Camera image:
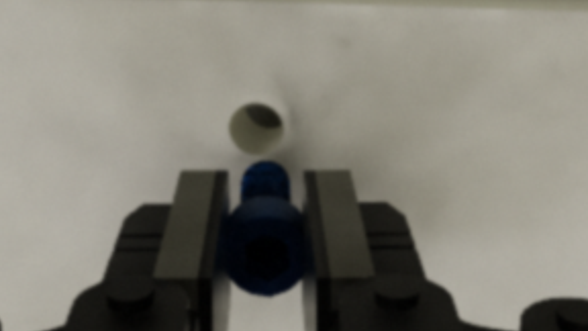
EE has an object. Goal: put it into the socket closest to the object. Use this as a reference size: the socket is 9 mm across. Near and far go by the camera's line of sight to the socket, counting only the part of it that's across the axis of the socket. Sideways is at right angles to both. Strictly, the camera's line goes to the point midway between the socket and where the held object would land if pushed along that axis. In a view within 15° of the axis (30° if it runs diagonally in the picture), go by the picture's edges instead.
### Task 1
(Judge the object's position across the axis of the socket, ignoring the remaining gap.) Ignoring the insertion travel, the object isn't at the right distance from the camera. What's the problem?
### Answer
It's too far from the camera.
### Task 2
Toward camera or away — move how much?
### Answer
6.2 mm toward the camera.
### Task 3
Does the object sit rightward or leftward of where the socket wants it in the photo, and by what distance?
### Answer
Rightward, 5.1 mm
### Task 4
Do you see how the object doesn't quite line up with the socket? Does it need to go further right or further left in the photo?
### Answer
It needs to go further left.
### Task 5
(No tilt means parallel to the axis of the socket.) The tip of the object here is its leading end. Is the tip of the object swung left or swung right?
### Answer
It's swung left.
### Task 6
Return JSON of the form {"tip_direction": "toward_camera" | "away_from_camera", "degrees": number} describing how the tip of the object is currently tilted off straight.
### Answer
{"tip_direction": "away_from_camera", "degrees": 4.1}
